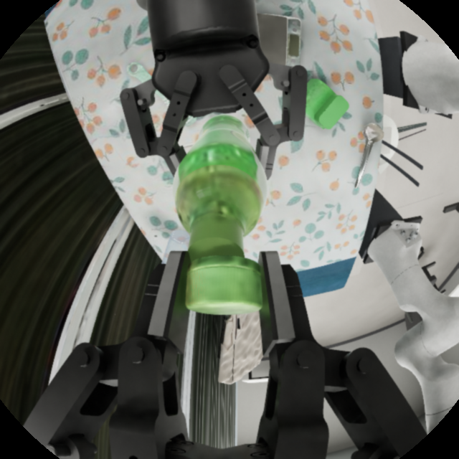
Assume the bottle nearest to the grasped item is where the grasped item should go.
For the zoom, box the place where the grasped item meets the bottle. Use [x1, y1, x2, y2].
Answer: [160, 220, 280, 340]
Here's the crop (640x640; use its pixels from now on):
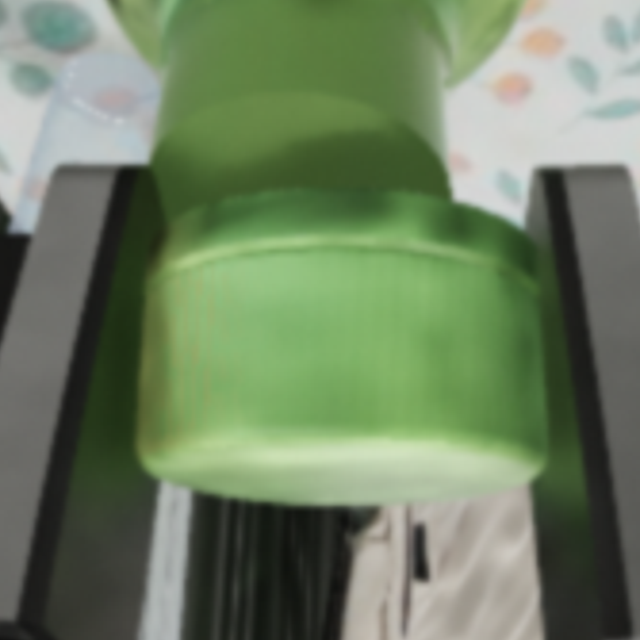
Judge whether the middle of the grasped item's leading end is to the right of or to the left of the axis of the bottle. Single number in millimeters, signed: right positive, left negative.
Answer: 3.9
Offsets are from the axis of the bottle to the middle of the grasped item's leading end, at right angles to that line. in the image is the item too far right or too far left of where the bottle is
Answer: too far right
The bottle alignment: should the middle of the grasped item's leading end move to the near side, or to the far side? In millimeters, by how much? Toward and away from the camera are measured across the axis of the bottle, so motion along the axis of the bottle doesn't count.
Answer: 0.2 mm to the near side
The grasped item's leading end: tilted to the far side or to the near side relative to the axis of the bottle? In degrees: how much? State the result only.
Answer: 15.9° to the near side
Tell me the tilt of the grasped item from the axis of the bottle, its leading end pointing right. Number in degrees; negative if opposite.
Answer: -1.2
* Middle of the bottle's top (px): (297, 204)
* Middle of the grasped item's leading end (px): (343, 267)
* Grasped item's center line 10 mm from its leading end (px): (342, 392)
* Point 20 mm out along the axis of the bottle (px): (283, 421)
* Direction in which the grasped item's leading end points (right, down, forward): [0.00, -0.84, 0.54]
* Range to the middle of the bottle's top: 8.6 cm
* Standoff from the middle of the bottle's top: 6.1 mm
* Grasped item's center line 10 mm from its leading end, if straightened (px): (340, 377)
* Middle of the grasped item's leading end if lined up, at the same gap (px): (293, 264)
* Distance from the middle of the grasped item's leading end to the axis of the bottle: 3.9 mm
